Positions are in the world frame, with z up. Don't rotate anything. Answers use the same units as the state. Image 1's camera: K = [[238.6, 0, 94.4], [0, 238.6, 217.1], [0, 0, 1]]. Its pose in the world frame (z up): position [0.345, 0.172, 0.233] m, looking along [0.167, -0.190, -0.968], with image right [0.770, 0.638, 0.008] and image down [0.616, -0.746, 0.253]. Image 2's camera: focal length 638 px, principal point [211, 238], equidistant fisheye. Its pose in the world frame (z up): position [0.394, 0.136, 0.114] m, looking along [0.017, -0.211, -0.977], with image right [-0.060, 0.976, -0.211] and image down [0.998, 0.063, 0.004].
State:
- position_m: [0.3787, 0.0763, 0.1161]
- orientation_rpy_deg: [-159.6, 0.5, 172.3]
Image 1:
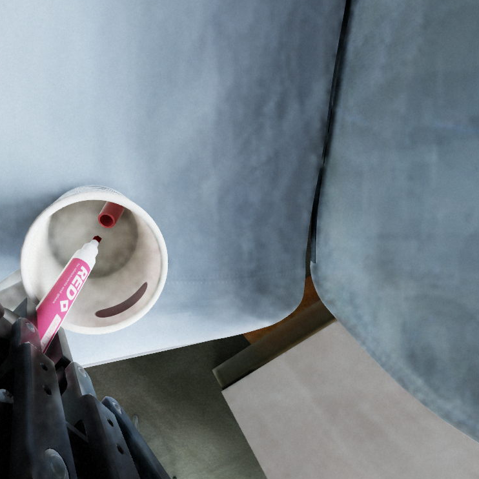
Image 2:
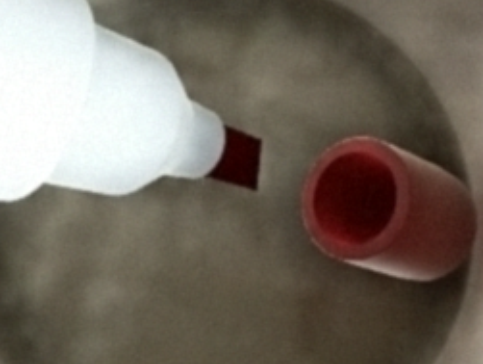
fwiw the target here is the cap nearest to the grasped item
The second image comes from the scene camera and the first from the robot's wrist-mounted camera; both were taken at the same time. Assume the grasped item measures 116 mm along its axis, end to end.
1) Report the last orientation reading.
[-159.6, 0.5, 172.3]
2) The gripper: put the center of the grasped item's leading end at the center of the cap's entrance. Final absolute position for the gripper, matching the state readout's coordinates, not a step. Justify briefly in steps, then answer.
Now at [0.3787, 0.0763, 0.1161]
Move by [0.0009, 0.0100, -0.0236]
x: 0.3787 + 0.0009 = 0.3796
y: 0.0763 + 0.0100 = 0.0863
z: 0.1161 - 0.0236 = 0.0925
Final answer: [0.3796, 0.0863, 0.0925]
